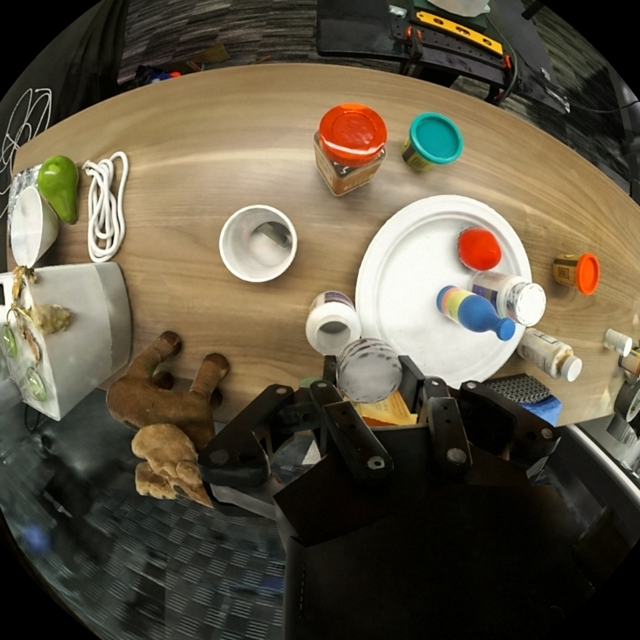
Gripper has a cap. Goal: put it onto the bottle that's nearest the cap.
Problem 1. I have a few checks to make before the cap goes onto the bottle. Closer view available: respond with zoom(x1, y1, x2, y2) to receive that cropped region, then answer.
zoom(290, 280, 460, 450)
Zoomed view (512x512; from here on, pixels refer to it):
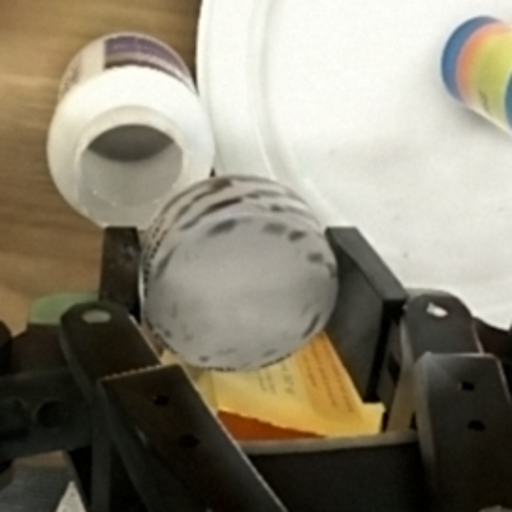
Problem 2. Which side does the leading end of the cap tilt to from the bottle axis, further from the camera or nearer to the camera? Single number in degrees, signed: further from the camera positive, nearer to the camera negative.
-5.9
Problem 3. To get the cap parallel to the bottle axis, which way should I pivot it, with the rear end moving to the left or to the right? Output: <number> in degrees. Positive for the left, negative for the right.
-1.5
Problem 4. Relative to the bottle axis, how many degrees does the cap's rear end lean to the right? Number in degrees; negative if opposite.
-1.5
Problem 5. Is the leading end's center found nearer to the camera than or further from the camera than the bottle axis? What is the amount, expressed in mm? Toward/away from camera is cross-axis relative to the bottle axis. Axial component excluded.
8 mm further
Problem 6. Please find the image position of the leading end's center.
(230, 252)
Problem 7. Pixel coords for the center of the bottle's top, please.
(133, 178)
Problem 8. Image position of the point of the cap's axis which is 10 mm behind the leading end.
(237, 278)
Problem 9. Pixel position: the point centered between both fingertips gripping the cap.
(227, 265)
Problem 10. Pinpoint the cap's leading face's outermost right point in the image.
(319, 233)
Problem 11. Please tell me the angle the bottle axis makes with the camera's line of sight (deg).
20.0
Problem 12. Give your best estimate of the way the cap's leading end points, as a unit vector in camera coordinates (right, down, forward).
[0.03, -0.37, 0.93]
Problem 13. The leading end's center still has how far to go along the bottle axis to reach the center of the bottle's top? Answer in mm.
36 mm
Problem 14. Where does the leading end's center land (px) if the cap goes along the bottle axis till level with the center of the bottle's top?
(211, 191)
